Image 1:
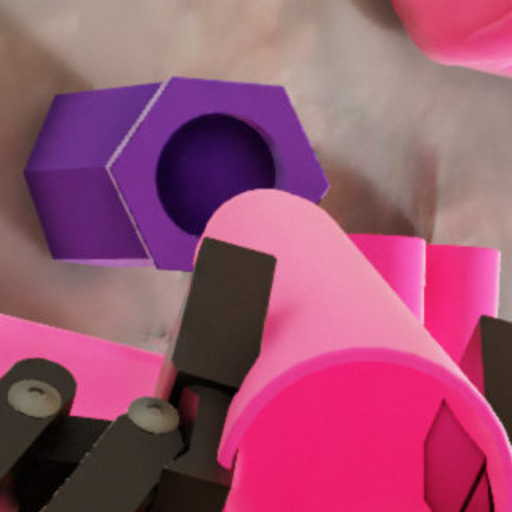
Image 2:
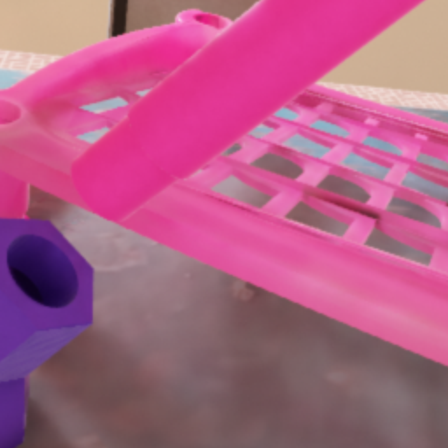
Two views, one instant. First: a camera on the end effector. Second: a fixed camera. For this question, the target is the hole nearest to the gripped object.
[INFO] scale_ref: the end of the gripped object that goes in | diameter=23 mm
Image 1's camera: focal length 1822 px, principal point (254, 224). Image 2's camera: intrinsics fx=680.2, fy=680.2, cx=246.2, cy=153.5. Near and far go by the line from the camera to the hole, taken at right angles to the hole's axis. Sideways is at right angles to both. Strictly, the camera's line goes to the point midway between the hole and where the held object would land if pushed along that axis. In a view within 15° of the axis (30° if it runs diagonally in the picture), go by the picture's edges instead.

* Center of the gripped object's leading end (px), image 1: (265, 253)
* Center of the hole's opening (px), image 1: (220, 177)
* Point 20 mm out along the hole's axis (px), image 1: (230, 179)
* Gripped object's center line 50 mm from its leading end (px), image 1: (282, 295)
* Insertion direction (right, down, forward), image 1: [-0.11, -0.04, 0.99]
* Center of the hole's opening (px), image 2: (43, 270)
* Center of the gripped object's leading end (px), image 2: (98, 190)
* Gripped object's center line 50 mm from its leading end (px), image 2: (231, 86)
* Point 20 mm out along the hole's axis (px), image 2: (89, 231)
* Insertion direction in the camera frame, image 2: [-0.72, 0.60, 0.34]
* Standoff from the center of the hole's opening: 23.5 mm
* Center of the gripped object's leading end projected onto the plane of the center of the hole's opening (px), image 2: (48, 235)
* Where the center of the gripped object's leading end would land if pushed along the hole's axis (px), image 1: (251, 245)
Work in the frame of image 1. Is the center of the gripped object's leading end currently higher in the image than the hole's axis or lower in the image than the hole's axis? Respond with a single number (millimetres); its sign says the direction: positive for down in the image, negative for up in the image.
12.8
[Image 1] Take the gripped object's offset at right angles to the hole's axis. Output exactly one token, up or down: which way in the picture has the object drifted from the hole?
down
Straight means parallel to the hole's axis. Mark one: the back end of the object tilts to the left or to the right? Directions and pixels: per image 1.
left
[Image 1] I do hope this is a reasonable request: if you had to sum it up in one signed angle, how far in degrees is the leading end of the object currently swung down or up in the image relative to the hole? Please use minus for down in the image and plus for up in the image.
+4°
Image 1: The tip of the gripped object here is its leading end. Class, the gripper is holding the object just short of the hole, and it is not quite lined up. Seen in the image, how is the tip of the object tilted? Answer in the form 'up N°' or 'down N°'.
up 4°
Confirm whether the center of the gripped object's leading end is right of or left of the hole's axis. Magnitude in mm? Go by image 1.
Right, 5.7 mm
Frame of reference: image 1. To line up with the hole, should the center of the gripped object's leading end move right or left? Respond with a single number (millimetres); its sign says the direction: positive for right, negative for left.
-5.7
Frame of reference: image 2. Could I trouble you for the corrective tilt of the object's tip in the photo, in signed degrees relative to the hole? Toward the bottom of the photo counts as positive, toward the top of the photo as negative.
+3°
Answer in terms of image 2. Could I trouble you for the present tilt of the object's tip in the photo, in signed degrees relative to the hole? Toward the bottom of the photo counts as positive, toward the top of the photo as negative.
-3°
